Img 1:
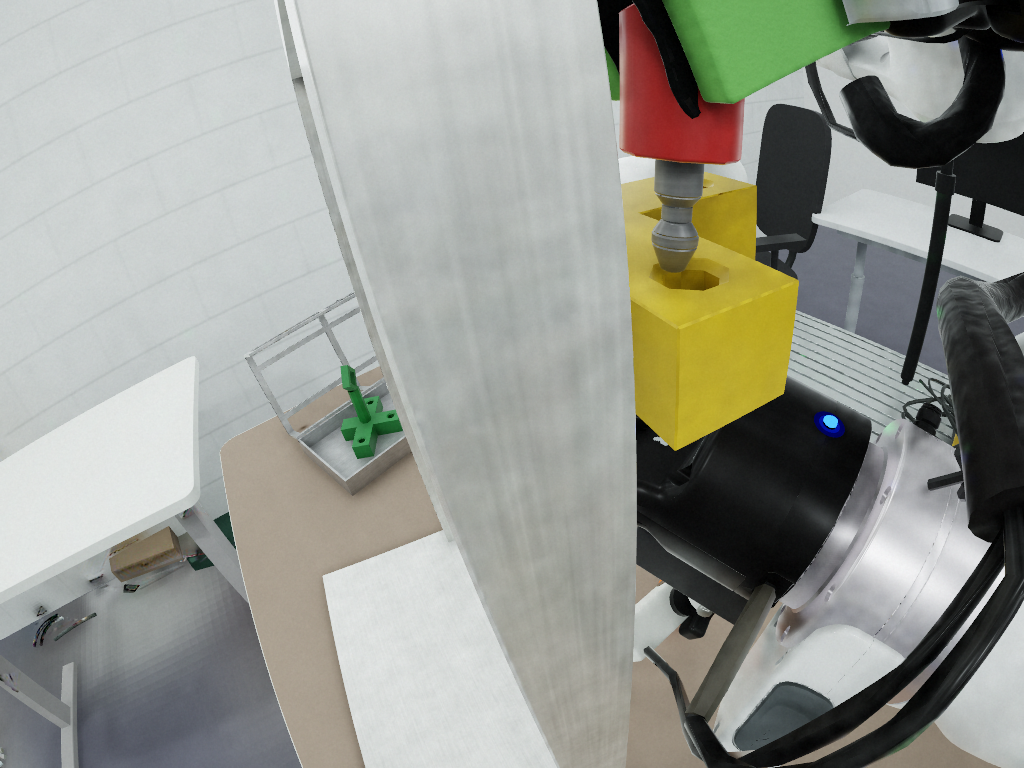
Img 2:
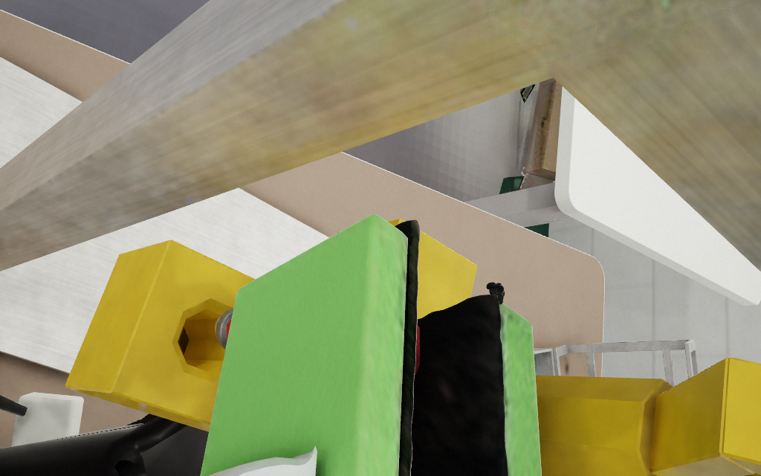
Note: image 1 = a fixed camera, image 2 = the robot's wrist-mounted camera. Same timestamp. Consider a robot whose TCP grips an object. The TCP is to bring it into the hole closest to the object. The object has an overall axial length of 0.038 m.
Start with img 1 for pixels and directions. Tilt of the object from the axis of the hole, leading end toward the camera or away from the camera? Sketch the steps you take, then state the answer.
Leading end at (672,269)
20 mm back along its center line: (680,135)
If it were straight, that would be at (664,136)
The difference has a component of 2.1 px away from the camera
At about 1.1 px/mm, that's 2.1 / 1.1 = 1.9 mm
Its rear end leans asin(1.9 / 20) = 5° that way, so its leading end points toward the camera
Answer: Toward
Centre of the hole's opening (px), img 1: (689,272)
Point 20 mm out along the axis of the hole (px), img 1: (684,141)
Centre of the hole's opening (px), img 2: (211,339)
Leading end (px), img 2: (225,326)
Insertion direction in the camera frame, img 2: [-0.65, 0.12, 0.75]
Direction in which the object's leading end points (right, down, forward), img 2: [-0.61, -0.02, 0.79]
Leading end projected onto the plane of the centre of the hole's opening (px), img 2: (222,326)
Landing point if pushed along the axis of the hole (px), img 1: (672,274)
